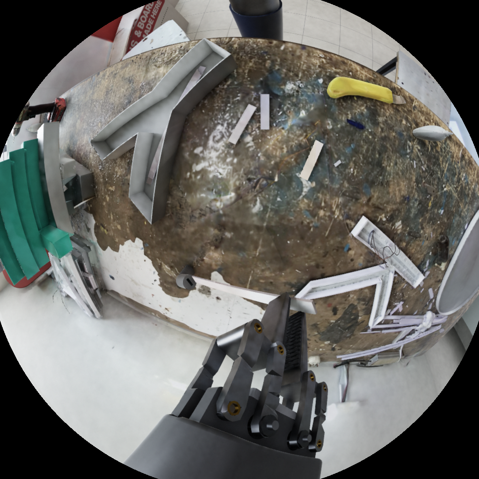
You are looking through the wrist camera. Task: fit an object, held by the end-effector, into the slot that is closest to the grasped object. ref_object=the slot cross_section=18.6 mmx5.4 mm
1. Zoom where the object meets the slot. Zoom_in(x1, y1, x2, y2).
zoom_in(130, 230, 230, 330)
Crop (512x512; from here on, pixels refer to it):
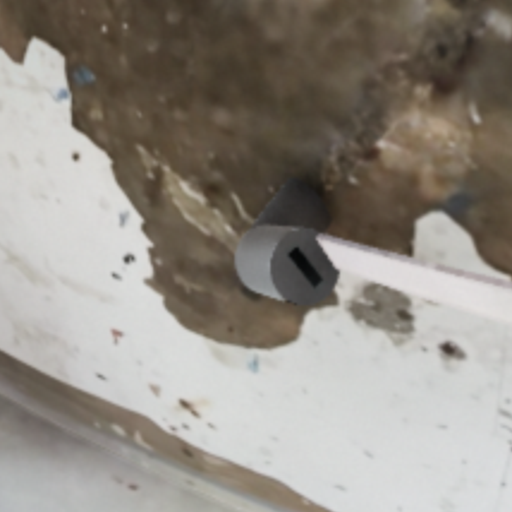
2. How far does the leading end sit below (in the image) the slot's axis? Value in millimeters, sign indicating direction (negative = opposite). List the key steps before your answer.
Leading end at (328, 251), slot at (305, 267)
Gap along the axis ≈ 17.1 mm
Pushed straight in, it lands at (312, 248)
Its miss has a component of 19.2 px up in the image
Scale that way ≈ 2.37 px/mm
Offset = 19.2 / 2.37 = 8.1 mm
Answer: -8.1
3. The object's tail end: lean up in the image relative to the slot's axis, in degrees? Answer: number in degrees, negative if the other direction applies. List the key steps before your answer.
Leading end at (328, 251)
50 mm back along its center line: (378, 266)
If it were straight, that would be at (383, 258)
The difference has a component of 8.6 px down in the image
At about 2.8 px/mm, that's 8.6 / 2.8 = 3.1 mm
Its tail end leans asin(3.1 / 50) = 4° that way, so its leading end points up in the image
Answer: -4
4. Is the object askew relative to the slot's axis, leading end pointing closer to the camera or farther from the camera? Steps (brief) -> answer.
If it were straight, the object would be seen about 23° from end-on
It's seen about 22° from end-on
Its tail end leans 23 - 22 = 1° closer to the camera, so its leading end points farther from the camera
Answer: farther
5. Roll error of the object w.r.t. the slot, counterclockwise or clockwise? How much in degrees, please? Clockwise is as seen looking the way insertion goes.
clockwise, 4°
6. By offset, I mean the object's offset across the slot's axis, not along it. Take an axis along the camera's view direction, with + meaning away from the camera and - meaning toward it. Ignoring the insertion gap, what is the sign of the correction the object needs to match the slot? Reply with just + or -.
-
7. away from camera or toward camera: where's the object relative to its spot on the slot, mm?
away from camera, 2.0 mm
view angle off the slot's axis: 22°
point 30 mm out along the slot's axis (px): (333, 272)
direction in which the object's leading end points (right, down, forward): [-0.58, 0.09, 0.81]
